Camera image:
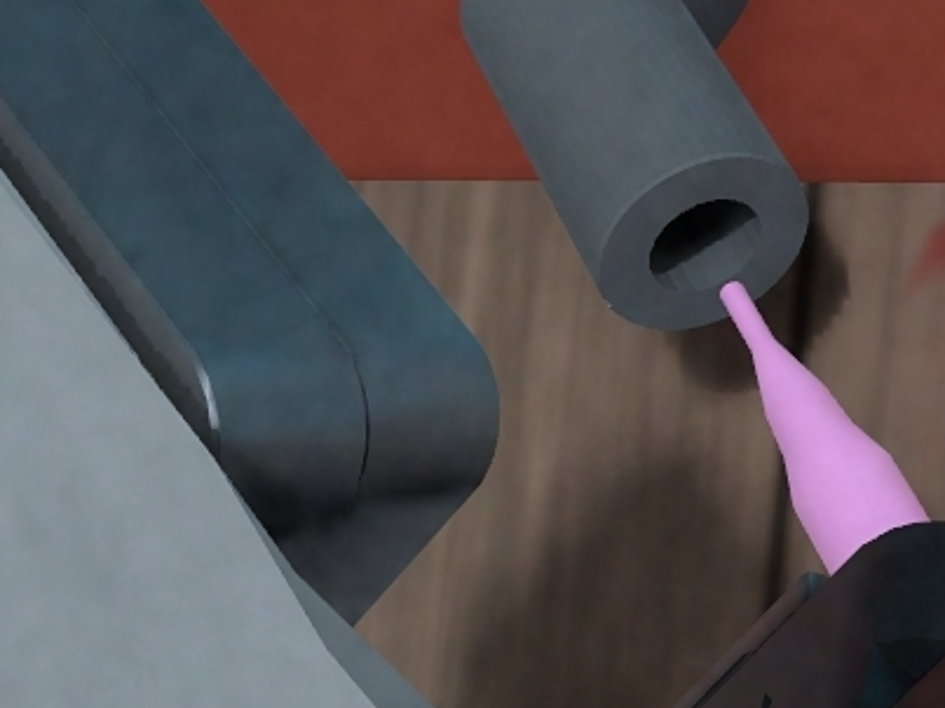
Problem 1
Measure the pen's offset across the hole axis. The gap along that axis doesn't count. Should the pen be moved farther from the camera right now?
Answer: No

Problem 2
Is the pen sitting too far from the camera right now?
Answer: Yes

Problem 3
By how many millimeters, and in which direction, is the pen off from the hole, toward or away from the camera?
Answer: 6 mm away from the camera
